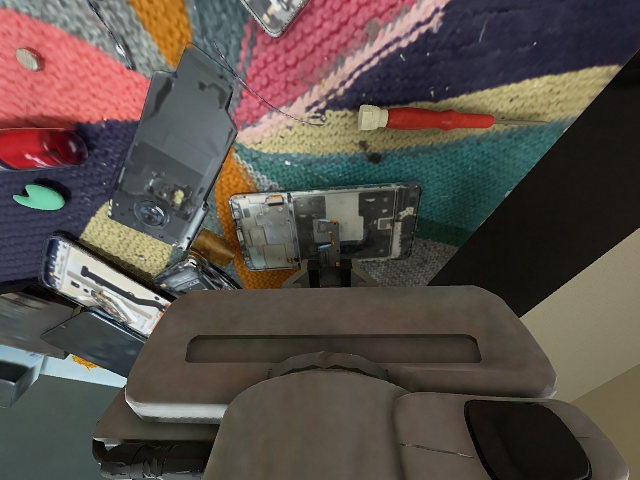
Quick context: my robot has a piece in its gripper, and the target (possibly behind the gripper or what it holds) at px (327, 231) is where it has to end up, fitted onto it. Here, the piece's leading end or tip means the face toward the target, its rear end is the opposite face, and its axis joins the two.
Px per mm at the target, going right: 1.2
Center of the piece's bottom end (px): [329, 255]
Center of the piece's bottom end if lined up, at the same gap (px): [328, 242]
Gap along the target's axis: 18.0 mm

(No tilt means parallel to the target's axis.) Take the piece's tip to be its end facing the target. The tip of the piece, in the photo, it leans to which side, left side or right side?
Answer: right

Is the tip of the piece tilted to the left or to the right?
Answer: The tip is tilted to the right.
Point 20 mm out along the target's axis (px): [328, 243]
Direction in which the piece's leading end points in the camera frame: [0.03, -0.52, 0.86]
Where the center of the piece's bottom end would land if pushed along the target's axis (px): [328, 243]
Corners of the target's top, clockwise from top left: [226, 194], [424, 182], [411, 261], [246, 271]

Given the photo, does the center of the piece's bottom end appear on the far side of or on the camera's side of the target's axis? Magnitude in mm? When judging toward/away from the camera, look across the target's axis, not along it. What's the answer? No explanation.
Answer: Far side, 12.8 mm

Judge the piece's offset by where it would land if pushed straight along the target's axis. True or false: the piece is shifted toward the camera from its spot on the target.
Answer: False
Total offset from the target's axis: 12.8 mm
